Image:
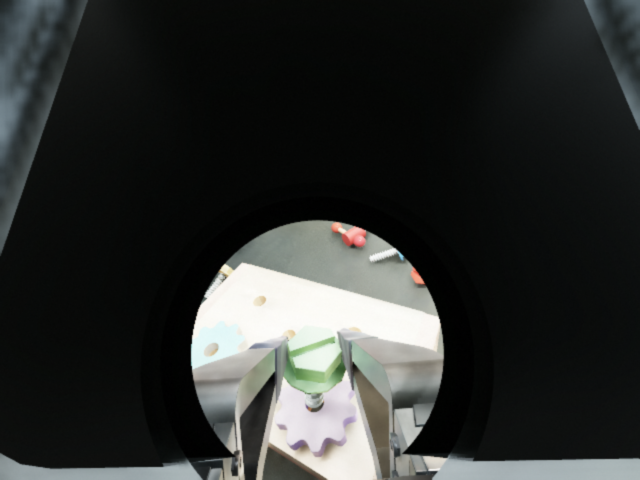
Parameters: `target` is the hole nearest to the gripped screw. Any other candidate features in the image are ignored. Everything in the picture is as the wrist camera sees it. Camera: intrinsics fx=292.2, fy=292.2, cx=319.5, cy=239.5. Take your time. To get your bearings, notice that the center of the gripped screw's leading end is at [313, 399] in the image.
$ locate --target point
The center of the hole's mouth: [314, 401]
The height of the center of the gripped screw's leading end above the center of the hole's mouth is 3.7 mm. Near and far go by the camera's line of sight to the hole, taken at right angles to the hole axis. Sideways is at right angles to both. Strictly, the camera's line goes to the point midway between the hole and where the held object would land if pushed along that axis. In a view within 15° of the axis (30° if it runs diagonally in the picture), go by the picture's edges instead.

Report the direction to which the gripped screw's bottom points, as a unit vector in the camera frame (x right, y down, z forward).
[-0.01, 0.79, 0.61]
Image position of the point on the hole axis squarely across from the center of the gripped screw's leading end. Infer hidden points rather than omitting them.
[313, 399]
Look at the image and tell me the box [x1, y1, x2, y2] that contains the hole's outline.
[305, 392, 323, 412]
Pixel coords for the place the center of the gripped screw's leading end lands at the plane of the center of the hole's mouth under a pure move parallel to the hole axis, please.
[314, 401]
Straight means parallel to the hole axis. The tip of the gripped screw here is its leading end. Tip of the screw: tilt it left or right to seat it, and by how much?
Right by 10°
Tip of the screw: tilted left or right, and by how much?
Left by 10°
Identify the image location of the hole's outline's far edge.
[310, 393]
